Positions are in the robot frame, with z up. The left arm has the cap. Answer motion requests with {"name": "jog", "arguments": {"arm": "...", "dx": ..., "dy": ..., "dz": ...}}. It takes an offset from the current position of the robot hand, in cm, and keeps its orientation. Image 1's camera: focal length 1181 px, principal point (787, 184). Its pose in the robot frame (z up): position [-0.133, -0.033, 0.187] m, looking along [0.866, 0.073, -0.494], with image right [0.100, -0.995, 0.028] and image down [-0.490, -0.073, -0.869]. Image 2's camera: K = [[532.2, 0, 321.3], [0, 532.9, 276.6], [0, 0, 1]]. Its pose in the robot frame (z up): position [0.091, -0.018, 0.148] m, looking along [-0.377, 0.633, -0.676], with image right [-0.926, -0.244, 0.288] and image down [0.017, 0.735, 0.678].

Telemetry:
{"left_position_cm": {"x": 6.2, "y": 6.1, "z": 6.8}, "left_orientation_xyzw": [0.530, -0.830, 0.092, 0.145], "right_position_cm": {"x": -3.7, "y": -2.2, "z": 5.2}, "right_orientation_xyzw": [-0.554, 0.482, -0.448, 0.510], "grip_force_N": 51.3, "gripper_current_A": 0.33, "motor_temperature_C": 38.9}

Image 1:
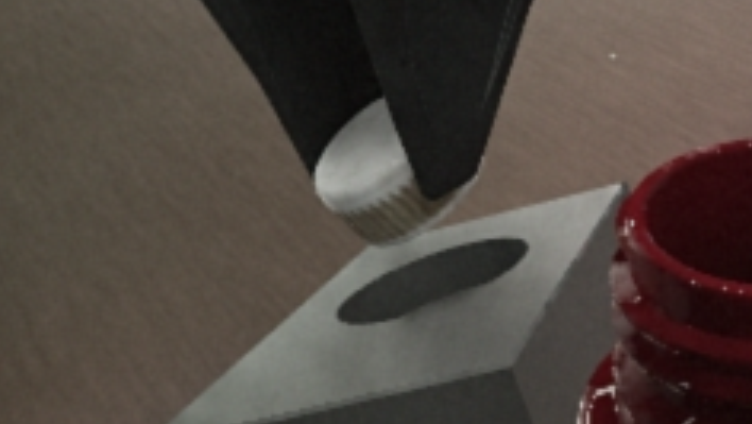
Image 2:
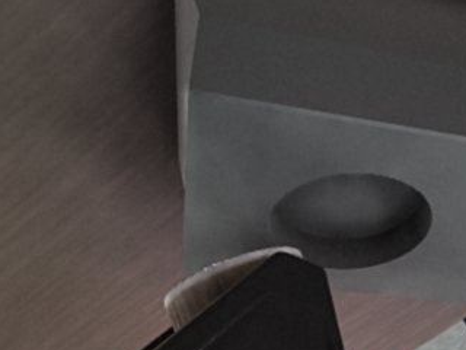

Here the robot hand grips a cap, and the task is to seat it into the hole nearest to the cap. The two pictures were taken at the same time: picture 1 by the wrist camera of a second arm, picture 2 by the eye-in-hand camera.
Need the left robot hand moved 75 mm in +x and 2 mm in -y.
{"name": "jog", "arguments": {"arm": "left", "dx": 7.5, "dy": -0.2, "dz": 0.0}}

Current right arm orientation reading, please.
[-0.554, 0.482, -0.448, 0.510]
